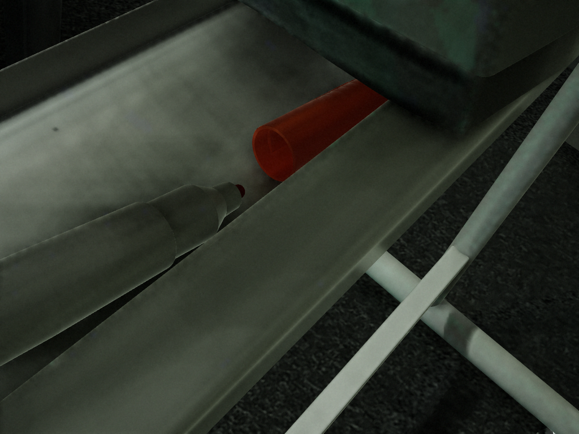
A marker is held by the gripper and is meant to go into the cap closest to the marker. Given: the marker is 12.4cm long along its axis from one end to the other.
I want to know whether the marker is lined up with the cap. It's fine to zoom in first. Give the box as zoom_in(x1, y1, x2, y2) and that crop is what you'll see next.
zoom_in(90, 40, 330, 280)
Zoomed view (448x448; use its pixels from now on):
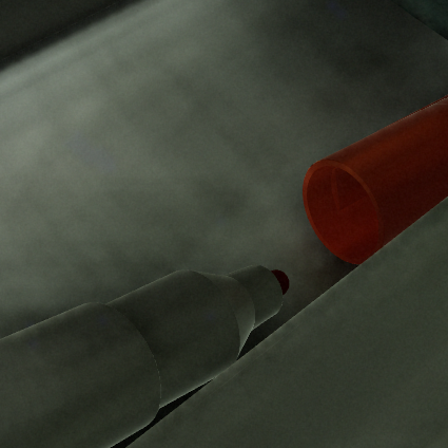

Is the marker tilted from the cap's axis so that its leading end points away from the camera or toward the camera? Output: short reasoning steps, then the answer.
Leading end at (283, 279)
30 mm back along its center line: (113, 365)
If it were straight, that would be at (102, 382)
The difference has a component of 15.9 px toward the camera
At about 3.83 px/mm, that's 15.9 / 3.83 = 4.2 mm
Its tail end leans asin(4.2 / 30) = 8° that way, so its leading end points away from the camera
Answer: Away

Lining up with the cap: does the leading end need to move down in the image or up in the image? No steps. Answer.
Up

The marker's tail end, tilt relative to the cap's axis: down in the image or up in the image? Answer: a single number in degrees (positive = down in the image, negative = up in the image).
-2

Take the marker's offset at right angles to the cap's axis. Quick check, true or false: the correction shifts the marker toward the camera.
False

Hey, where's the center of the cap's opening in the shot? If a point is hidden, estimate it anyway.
(342, 212)

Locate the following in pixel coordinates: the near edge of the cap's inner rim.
(369, 196)

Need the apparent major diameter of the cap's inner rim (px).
100 px

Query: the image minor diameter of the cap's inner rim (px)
61 px

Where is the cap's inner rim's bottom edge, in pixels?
(366, 256)

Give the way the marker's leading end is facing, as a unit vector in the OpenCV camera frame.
[0.61, -0.36, 0.70]

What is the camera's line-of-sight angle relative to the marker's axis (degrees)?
48°

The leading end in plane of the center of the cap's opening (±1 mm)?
No

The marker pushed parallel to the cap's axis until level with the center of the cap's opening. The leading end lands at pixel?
(369, 230)
